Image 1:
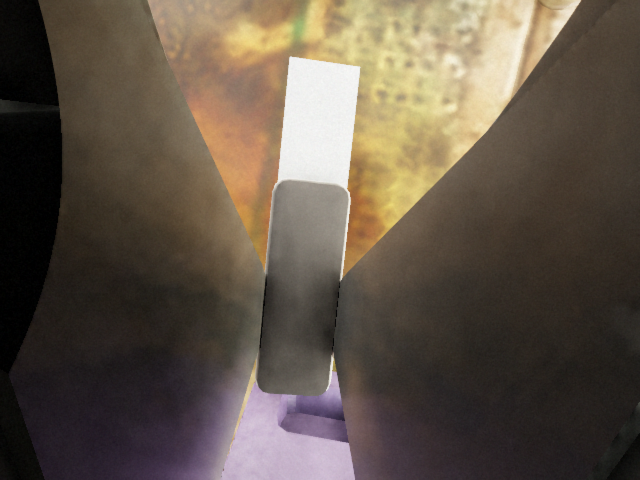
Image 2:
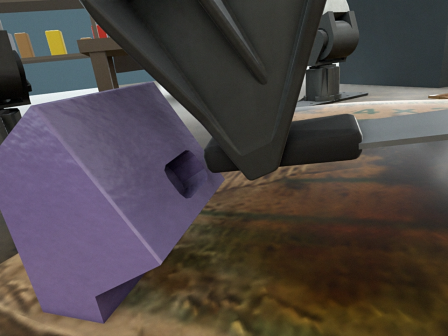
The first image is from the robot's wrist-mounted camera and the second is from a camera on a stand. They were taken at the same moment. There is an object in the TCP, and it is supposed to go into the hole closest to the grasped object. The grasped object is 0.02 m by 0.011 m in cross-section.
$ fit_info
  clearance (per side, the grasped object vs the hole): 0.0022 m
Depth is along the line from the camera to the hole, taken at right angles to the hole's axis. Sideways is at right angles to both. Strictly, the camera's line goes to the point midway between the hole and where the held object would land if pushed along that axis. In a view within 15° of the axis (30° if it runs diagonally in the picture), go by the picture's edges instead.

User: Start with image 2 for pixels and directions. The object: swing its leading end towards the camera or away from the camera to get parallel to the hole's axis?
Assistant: Away
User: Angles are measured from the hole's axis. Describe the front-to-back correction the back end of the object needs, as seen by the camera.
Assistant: Leaning toward the camera
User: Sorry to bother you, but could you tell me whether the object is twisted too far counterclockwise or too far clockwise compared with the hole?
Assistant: Counterclockwise
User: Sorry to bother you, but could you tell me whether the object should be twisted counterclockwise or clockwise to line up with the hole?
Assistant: Clockwise
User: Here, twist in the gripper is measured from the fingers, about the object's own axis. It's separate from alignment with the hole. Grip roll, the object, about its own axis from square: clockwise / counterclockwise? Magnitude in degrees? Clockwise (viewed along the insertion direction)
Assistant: Counterclockwise, 1.1 degrees
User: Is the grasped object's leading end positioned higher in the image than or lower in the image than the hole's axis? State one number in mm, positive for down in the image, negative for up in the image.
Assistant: -1.8
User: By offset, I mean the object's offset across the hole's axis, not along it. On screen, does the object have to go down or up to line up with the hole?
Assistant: Down
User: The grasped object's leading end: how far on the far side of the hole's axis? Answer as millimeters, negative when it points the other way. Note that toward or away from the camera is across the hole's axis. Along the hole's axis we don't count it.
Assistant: 8.8
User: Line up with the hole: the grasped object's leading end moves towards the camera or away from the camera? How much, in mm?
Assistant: Towards, 8.8 mm
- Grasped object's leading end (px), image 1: [291, 389]
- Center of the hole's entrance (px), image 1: [321, 410]
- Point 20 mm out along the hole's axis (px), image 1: [328, 361]
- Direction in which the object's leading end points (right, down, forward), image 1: [-0.10, 0.99, 0.06]
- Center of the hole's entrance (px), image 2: [188, 172]
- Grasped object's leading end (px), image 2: [209, 152]
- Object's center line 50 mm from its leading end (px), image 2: [341, 136]
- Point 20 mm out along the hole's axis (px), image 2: [226, 147]
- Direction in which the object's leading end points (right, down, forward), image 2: [-0.94, 0.09, 0.34]
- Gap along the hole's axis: 8.4 mm
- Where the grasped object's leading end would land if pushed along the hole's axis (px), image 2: [195, 162]
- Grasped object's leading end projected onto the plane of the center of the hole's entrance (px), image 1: [290, 408]
